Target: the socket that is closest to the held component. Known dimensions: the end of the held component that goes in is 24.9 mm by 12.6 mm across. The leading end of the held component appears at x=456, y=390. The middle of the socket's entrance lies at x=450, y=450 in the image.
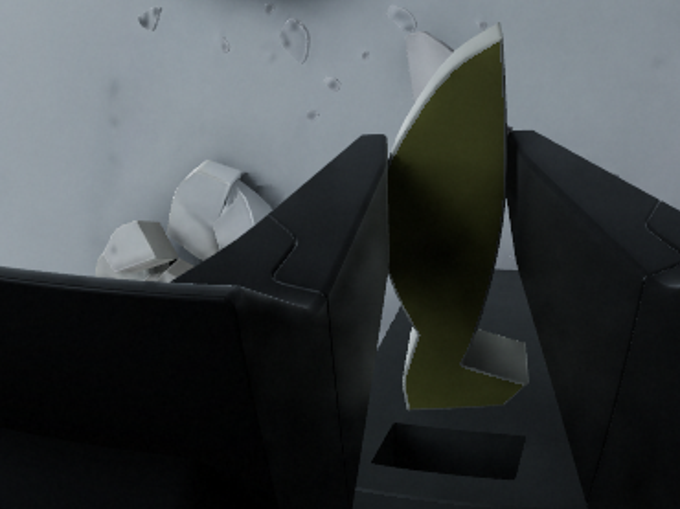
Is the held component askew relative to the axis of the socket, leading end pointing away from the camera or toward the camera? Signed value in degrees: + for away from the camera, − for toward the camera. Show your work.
Leading end at x=456, y=390
50 mm back along its center line: x=461, y=111
If it were straight, that would be at x=465, y=109
The difference has a component of 2.3 px toward the camera
At about 1.23 px/mm, that's 2.3 / 1.23 = 1.9 mm
Its tail end leans asin(1.9 / 50) = 2° that way, so its leading end points away from the camera
Answer: 2
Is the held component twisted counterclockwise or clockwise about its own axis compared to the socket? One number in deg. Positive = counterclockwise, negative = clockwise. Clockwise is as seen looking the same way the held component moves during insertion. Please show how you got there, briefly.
Across its leading end, its midline runs from x=407, y=390 to x=506, y=389
Matched to the socket, that would run from x=408, y=385 to x=506, y=394
So it's rolled about 11° counterclockwise
Answer: 11
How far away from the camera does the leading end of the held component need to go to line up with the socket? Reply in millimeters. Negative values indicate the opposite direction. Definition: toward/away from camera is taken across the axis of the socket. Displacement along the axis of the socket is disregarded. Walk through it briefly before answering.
Leading end at x=456, y=390, socket at x=450, y=450
Gap along the axis ≈ 14.1 mm
Pushed straight in, it lands at x=453, y=452
Its miss has a component of 1.0 px toward the camera
Scale that way ≈ 3.24 px/mm
Offset = 1.0 / 3.24 = 0.3 mm
Answer: 0.3
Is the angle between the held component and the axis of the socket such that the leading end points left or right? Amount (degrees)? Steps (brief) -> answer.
Leading end at x=456, y=390
50 mm back along its center line: x=461, y=111
If it were straight, that would be at x=465, y=109
The difference has a component of 3.4 px left
At about 6.62 px/mm, that's 3.4 / 6.62 = 0.5 mm
Its tail end leans asin(0.5 / 50) = 1° that way, so its leading end points right
Answer: 1° right
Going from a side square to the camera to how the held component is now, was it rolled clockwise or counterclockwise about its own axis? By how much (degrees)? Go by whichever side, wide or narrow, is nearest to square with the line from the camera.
3° counterclockwise
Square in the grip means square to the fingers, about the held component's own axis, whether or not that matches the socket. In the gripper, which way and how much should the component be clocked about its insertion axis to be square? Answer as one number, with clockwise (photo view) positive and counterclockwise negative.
-2°
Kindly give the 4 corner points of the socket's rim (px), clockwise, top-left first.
x=389, y=421, x=525, y=435, x=519, y=480, x=371, y=464
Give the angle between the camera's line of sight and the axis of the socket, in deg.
52
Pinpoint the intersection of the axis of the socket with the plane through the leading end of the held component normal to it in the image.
x=453, y=389
